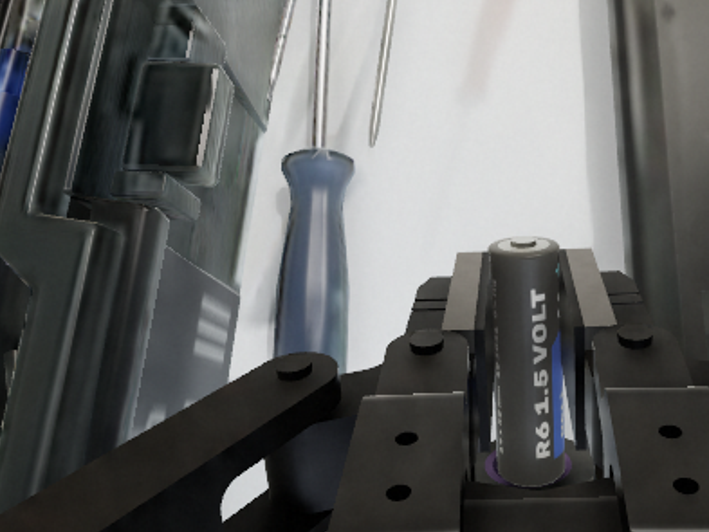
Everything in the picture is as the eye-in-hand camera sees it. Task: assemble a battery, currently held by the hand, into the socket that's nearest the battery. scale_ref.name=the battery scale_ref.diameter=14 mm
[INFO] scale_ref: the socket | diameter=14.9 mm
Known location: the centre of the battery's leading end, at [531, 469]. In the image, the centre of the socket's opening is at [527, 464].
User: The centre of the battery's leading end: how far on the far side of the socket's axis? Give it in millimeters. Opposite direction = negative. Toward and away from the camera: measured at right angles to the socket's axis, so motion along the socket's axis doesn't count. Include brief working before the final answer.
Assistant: Leading end at [531, 469], socket at [527, 464]
Gap along the axis ≈ 1.0 mm
Pushed straight in, it lands at [531, 474]
Its miss has a component of 10.1 px to the near side
Scale that way ≈ 2.57 px/mm
Offset = 10.1 / 2.57 = 3.9 mm
=> -3.9

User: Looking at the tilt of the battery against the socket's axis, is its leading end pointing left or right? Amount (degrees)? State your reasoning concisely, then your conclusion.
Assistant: Leading end at [531, 469]
30 mm back along its center line: [526, 333]
If it were straight, that would be at [527, 333]
The difference has a component of 1.3 px left
At about 5.04 px/mm, that's 1.3 / 5.04 = 0.3 mm
Its tail end leans asin(0.3 / 30) = 1° that way, so its leading end points right
=> 1 degree right

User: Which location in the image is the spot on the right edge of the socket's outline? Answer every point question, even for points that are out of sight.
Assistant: [563, 463]

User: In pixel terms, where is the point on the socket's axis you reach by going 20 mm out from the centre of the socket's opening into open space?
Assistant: [525, 376]

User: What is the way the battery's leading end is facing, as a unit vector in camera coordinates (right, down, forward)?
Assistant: [0.04, 0.97, 0.23]
